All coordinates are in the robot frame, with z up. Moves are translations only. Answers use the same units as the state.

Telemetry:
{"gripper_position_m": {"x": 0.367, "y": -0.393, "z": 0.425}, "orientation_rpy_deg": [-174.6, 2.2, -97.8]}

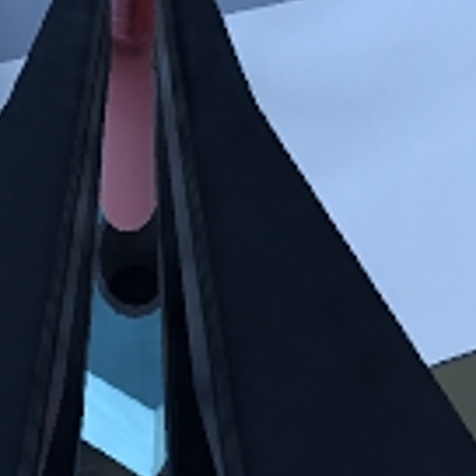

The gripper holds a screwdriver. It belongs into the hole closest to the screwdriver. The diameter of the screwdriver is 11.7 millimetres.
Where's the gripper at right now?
{"x": 0.367, "y": -0.393, "z": 0.425}
